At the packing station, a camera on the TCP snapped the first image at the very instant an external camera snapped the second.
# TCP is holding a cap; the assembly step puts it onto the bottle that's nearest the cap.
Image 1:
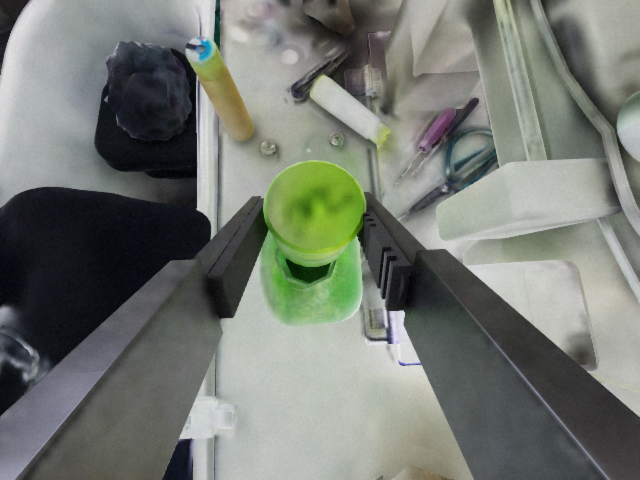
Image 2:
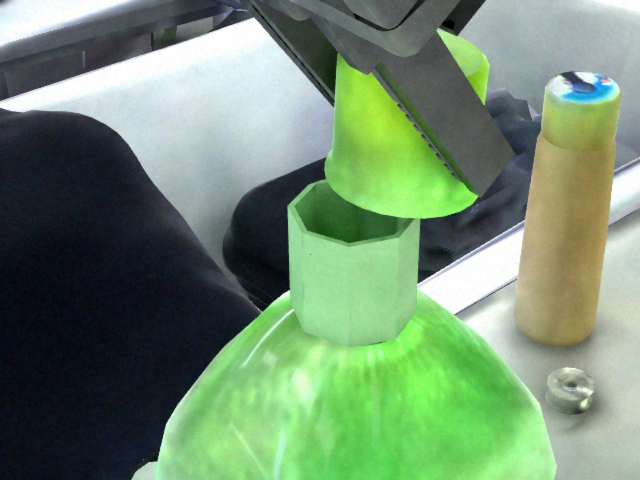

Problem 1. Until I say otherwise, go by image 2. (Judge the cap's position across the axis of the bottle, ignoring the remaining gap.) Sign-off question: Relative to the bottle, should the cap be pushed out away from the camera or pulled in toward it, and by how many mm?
In toward the camera, 6 mm

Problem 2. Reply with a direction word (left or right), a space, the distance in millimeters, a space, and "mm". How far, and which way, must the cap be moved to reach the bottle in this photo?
left 11 mm

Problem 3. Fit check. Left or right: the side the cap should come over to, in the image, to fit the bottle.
Left

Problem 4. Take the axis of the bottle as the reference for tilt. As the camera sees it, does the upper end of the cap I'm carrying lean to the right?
Yes

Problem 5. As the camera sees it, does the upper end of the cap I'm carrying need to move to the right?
No

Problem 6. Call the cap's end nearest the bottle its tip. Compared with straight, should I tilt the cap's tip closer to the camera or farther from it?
Farther from the camera.
